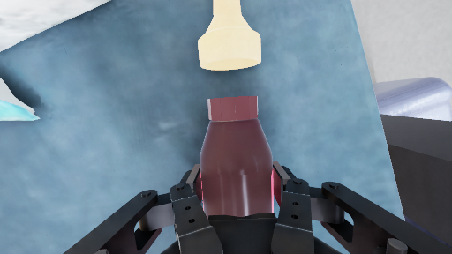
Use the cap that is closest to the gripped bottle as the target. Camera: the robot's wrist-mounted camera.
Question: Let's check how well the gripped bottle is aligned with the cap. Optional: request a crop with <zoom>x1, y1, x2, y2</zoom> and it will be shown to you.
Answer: <zoom>120, 34, 340, 254</zoom>
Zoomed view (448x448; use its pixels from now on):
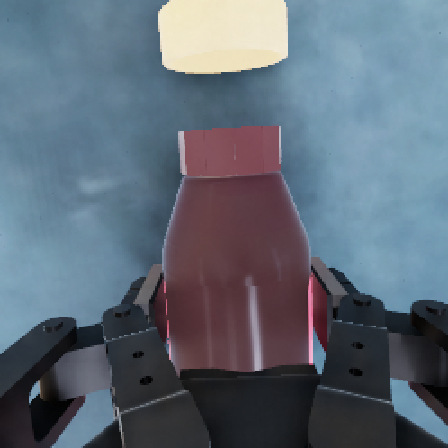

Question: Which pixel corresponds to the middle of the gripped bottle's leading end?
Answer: (229, 129)

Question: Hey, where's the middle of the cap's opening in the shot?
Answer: (225, 62)

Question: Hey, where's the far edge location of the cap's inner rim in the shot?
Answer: (225, 71)

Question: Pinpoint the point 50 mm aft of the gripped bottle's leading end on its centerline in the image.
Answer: (235, 260)

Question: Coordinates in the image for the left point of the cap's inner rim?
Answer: (169, 66)

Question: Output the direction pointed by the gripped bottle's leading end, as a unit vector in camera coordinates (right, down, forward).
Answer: [-0.06, -0.99, -0.14]

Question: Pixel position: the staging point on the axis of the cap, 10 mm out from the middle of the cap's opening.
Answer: (226, 91)

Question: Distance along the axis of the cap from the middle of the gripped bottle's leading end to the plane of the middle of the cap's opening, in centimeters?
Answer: 2.29 cm

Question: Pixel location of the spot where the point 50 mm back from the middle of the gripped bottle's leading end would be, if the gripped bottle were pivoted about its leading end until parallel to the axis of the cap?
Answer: (237, 259)

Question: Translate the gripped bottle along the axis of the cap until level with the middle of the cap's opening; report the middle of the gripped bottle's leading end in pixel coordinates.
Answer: (225, 63)

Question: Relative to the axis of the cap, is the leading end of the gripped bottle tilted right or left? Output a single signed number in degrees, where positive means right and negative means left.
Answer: 1

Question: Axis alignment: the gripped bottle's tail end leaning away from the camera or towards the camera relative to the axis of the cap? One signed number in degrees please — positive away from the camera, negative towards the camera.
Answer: -1

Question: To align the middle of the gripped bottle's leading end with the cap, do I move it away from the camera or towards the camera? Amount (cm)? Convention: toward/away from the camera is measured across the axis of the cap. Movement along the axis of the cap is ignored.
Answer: Hard to tell from this view: probably between 1.00 cm towards and 0.40 cm away. A closer look or another angle would help.

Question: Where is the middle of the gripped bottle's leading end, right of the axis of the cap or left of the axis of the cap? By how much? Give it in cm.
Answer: right, 0.01 cm
